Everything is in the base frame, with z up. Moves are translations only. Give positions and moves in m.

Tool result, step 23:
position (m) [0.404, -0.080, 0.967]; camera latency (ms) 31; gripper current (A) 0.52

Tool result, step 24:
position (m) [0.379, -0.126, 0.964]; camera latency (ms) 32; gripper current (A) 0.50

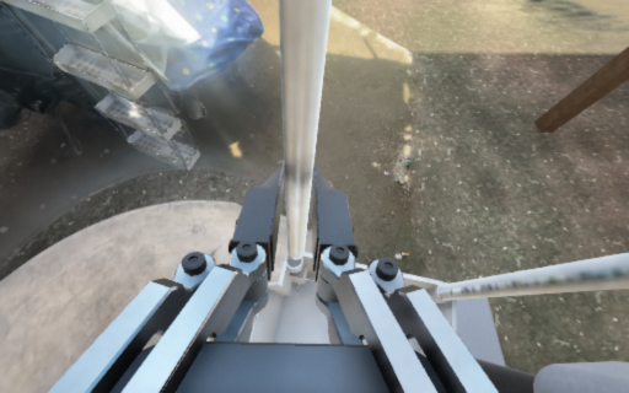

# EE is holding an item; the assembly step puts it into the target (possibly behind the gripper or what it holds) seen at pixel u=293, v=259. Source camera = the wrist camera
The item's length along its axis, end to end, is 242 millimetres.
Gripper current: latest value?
0.50 A
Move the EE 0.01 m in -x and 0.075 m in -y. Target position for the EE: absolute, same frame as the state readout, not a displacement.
[0.369, -0.201, 0.964]
